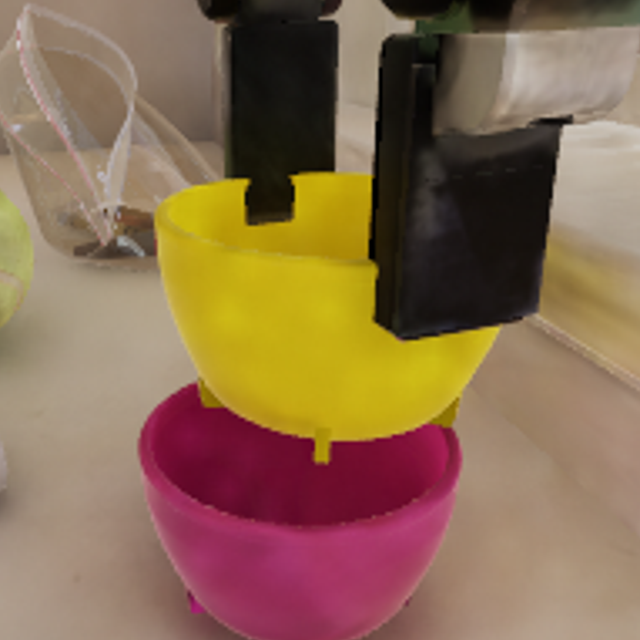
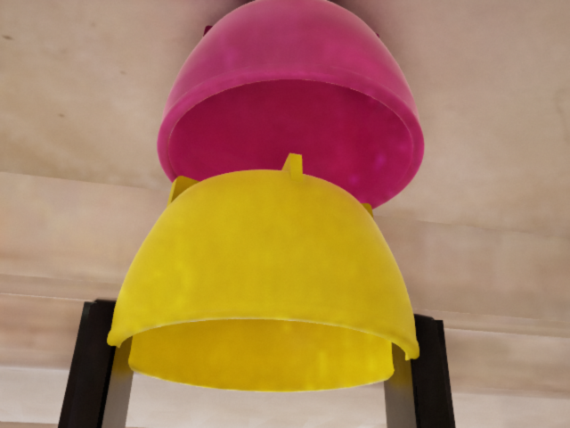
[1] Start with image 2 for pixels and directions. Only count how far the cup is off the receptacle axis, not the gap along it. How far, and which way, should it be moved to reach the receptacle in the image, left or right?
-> 4.5 mm right

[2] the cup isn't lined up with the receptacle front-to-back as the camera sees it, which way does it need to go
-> forward, toward the camera
